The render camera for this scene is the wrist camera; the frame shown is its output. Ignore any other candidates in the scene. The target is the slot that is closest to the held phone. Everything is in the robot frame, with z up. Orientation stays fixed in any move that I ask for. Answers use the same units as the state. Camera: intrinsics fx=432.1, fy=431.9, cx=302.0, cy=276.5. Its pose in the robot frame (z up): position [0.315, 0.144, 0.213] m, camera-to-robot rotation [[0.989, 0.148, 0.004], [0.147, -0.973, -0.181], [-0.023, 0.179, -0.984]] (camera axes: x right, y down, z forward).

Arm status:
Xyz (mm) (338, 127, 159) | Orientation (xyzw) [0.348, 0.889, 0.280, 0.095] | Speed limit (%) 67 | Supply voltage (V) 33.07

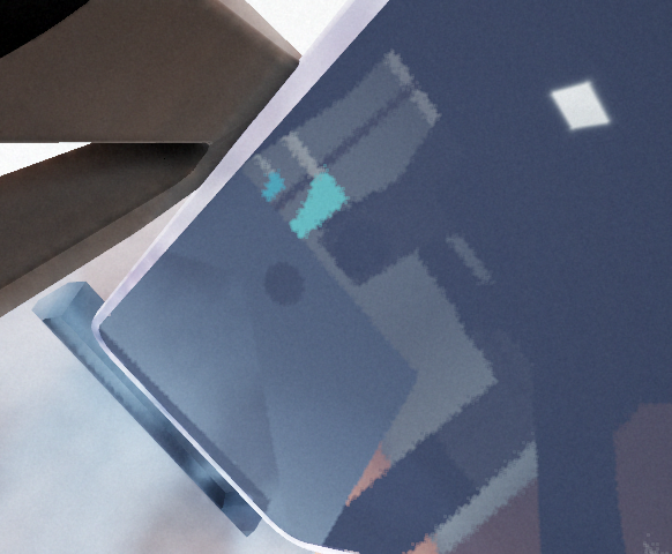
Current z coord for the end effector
159
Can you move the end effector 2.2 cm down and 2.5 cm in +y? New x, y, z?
(338, 152, 137)
